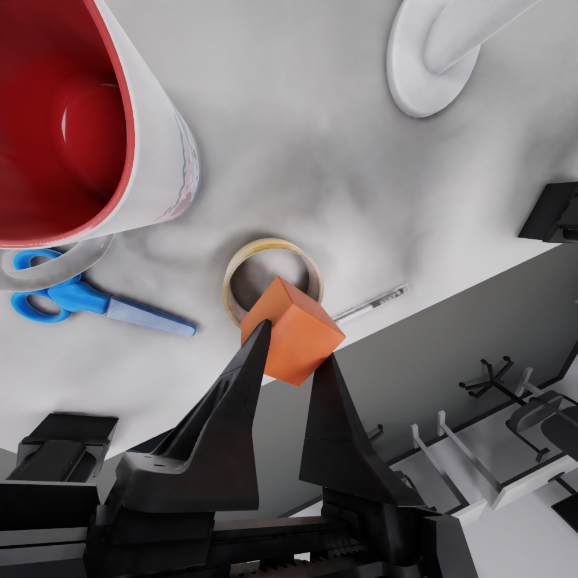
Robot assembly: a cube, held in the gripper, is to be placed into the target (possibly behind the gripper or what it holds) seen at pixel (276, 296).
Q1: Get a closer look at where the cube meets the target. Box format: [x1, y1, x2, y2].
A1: [180, 180, 380, 380]
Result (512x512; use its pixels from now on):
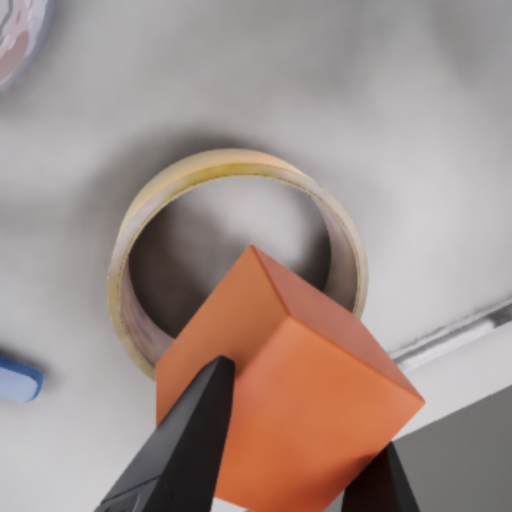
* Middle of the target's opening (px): [246, 297]
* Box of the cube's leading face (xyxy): [154, 242, 359, 420]
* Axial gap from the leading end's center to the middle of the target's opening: 3.1 mm
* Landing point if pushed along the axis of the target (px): [259, 335]
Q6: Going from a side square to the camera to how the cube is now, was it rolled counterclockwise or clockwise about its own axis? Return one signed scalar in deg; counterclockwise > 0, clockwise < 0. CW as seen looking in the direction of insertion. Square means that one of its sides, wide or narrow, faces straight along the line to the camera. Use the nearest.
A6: 34
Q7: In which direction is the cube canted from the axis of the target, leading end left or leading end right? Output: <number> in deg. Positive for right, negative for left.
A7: -1
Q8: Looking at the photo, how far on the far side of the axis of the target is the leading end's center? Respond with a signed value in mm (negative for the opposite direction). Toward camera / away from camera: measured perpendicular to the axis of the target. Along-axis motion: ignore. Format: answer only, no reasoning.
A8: 16.1
